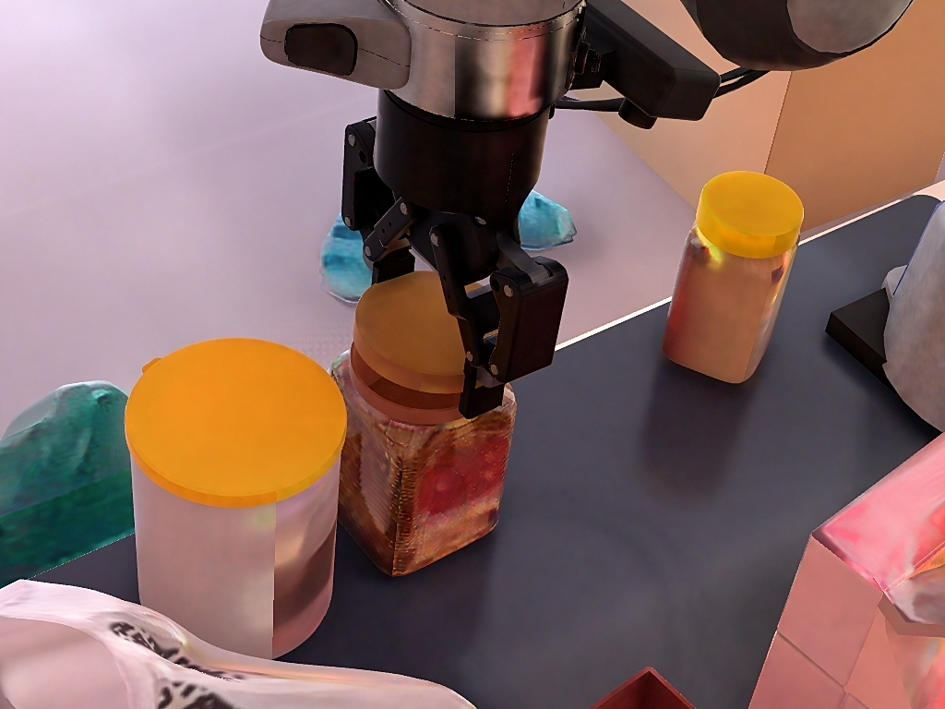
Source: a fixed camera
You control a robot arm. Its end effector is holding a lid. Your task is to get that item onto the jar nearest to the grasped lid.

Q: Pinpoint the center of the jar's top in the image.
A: (424, 357)
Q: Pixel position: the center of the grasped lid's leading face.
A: (433, 338)
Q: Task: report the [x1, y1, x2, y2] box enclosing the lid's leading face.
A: [352, 287, 513, 393]
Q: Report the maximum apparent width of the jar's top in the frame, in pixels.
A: 149
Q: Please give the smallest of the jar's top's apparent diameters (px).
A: 104
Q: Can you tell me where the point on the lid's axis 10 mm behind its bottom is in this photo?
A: (436, 322)
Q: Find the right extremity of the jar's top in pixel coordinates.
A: (499, 365)
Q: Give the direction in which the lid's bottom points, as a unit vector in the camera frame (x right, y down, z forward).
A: [-0.14, 0.75, 0.65]
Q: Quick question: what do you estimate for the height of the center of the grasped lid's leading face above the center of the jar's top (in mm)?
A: 17.3
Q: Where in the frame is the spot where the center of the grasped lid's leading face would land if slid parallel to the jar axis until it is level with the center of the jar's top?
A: (430, 363)
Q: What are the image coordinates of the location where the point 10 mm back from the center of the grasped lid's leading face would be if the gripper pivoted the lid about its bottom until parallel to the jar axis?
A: (435, 323)
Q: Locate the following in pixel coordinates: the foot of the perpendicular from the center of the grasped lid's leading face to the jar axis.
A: (427, 332)
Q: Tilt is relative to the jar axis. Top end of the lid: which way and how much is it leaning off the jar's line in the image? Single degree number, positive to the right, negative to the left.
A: 2°
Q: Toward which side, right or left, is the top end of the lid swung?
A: right
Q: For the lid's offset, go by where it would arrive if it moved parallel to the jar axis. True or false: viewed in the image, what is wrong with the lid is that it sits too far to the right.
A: True
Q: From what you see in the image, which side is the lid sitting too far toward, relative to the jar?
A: The right
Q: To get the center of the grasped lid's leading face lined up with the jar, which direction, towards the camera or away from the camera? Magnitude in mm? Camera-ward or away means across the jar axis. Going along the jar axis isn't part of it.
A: 3.7 mm away
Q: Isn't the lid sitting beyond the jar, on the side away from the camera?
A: No
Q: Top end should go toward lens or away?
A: toward
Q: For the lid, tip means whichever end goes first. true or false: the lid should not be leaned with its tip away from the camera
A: false
